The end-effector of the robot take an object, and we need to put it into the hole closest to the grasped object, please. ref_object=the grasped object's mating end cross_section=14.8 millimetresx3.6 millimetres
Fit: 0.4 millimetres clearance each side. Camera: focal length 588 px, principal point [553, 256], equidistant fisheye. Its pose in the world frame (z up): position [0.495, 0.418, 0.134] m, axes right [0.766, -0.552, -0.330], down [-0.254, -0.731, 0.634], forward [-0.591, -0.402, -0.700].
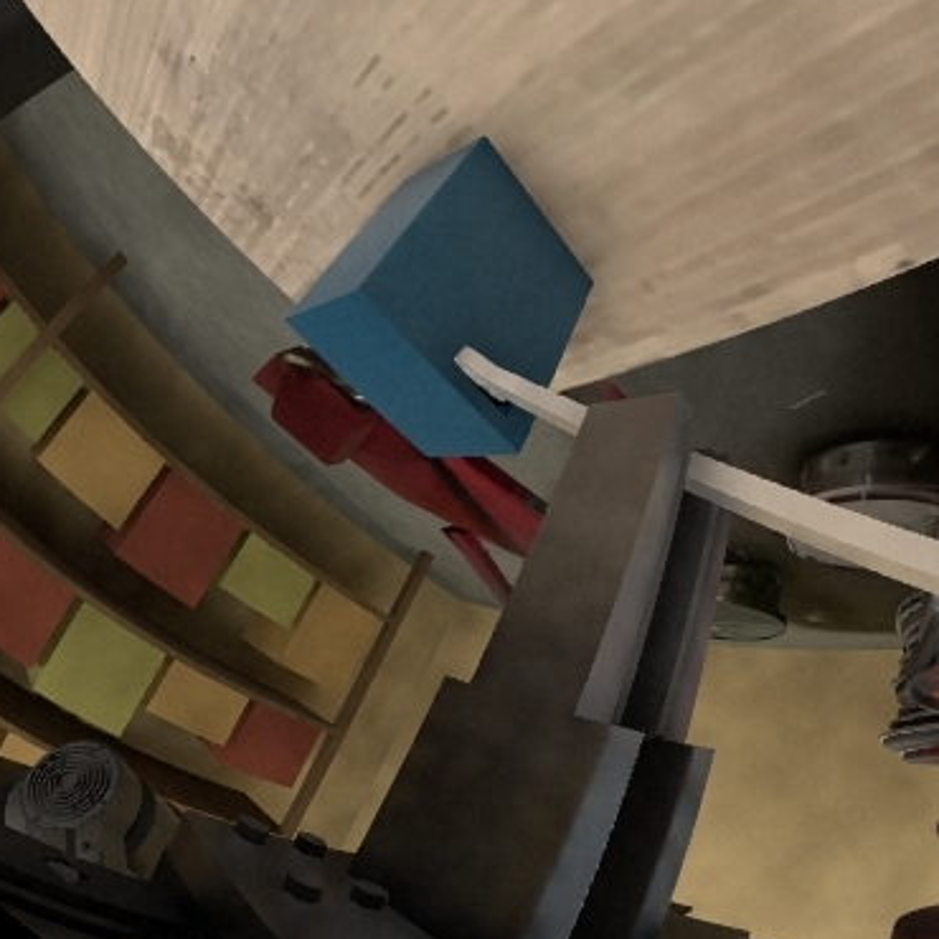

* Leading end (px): [470, 367]
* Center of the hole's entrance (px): [491, 391]
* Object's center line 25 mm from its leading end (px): [524, 394]
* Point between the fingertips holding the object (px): [665, 442]
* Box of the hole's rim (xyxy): [468, 365, 512, 417]
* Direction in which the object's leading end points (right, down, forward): [-0.55, -0.05, 0.84]
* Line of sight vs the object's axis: 29°
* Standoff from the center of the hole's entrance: 3.8 mm
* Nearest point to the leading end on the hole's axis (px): [502, 390]
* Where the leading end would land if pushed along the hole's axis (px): [459, 369]

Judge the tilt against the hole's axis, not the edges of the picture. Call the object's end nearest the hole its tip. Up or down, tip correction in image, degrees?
Down 18°

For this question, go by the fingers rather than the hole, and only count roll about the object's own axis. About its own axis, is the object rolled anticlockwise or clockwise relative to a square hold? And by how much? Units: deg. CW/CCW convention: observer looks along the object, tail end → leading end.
Clockwise, 1°

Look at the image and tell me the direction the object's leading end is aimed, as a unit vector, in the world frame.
[-0.90, 0.01, -0.44]

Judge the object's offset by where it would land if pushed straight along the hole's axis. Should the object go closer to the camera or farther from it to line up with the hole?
Farther

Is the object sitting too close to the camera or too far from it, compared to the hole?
Too close

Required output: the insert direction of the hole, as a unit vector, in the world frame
[-1.00, 0.00, 0.00]

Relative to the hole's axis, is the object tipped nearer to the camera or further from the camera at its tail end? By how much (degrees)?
Nearer, 19°
